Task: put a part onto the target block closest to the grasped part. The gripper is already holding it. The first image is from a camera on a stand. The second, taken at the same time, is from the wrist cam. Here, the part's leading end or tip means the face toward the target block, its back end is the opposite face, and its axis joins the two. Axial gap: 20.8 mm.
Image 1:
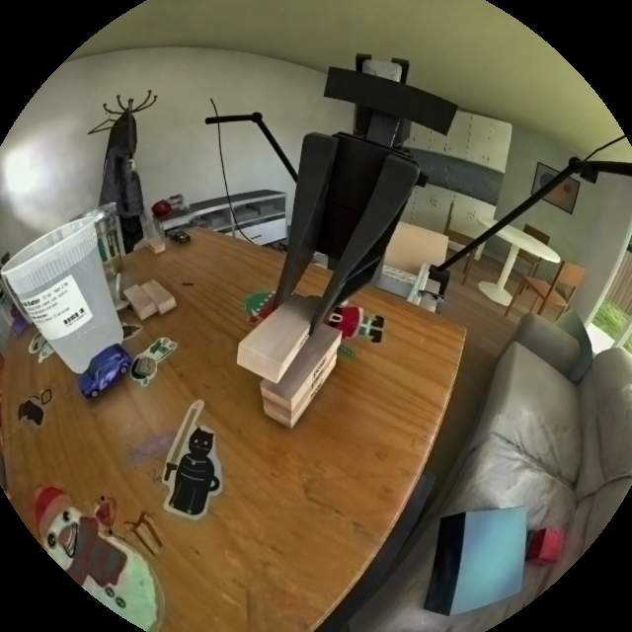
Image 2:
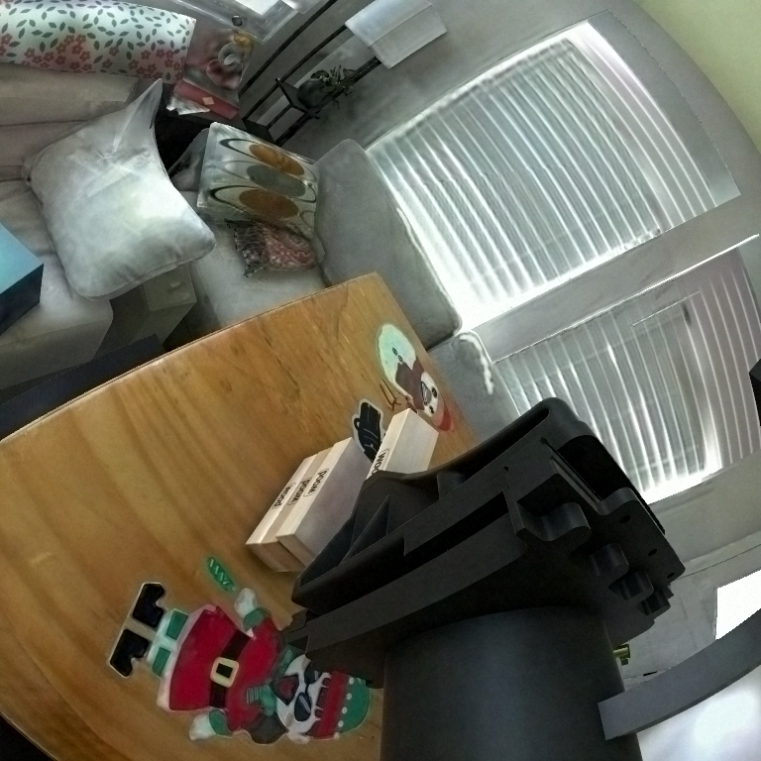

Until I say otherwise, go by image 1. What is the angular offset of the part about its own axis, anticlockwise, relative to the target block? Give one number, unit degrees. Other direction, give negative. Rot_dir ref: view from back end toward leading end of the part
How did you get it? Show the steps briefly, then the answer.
Across its leading end, its midline runs from (267, 330) to (301, 346)
Matched to the target block, that would run from (268, 329) to (300, 348)
So it's rolled about 10° anticlockwise
So: 10

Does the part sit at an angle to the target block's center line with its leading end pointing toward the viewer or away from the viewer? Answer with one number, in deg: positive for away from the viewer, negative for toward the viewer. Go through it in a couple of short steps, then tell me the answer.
Leading end at (284, 338)
10 mm back along its center line: (287, 326)
If it were straight, that would be at (283, 326)
The difference has a component of 1.2 px away from the viewer
At about 1.08 px/mm, that's 1.2 / 1.08 = 1.1 mm
Its back end leans asin(1.1 / 10) = 6° that way, so its leading end points toward the viewer
So: -6

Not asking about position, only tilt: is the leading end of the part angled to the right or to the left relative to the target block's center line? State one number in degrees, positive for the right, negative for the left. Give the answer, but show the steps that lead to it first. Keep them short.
Leading end at (284, 338)
10 mm back along its center line: (287, 326)
If it were straight, that would be at (283, 326)
The difference has a component of 4.0 px to the right
At about 1.65 px/mm, that's 4.0 / 1.65 = 2.4 mm
Its back end leans asin(2.4 / 10) = 14° that way, so its leading end points to the left
So: -14

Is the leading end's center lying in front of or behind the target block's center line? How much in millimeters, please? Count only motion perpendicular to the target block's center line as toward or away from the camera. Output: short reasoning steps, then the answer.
Image 1: leading end at (284, 338), target block at (305, 354)
Image 2: leading end at (387, 481), target block at (339, 495)
Let g be the gap along the axis, d the offset away from image 1's camera, and s the offset to the right in image 1
s ≈ -14.1 mm
In image 1 it looks 9.1 mm out along the axis: 0.68 g + 0.73 d + 0.04 s = 9.1
In image 2 it looks 25.7 mm out along the axis: 0.74 g - 0.27 d - 0.62 s = 25.7
Solving: g = 20.7 mm, d = -6.1 mm
So: In front, 6.1 mm
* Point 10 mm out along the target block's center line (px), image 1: (305, 344)
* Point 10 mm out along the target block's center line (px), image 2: (353, 491)
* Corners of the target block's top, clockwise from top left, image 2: (351, 435), (375, 466), (326, 567), (291, 533)
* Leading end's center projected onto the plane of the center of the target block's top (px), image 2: (357, 490)
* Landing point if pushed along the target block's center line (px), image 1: (285, 360)

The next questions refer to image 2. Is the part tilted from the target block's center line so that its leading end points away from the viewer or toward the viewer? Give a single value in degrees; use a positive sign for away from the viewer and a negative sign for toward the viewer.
16

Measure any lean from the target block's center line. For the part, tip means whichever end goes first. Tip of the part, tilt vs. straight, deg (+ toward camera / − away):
-16°
